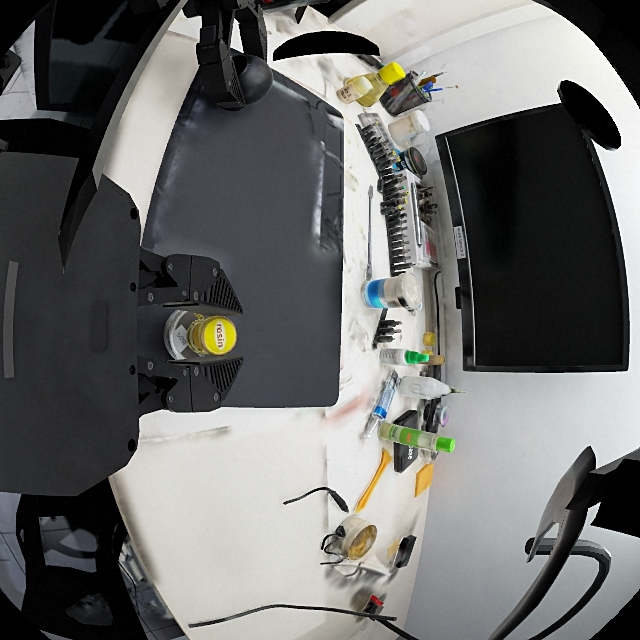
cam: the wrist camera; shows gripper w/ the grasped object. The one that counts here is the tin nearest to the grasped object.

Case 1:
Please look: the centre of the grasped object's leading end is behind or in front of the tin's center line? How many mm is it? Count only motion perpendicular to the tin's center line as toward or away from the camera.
in front, 0.2 mm
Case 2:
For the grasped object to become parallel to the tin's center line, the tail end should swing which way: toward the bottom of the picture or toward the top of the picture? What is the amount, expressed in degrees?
down, 0.9°
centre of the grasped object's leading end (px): (216, 335)
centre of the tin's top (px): (206, 336)
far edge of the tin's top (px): (221, 336)
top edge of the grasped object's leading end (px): (216, 316)
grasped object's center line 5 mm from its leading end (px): (218, 335)
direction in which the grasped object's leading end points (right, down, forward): [-0.65, 0.06, 0.75]
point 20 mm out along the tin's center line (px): (215, 336)
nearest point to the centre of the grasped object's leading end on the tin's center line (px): (216, 336)
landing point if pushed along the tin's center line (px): (206, 335)
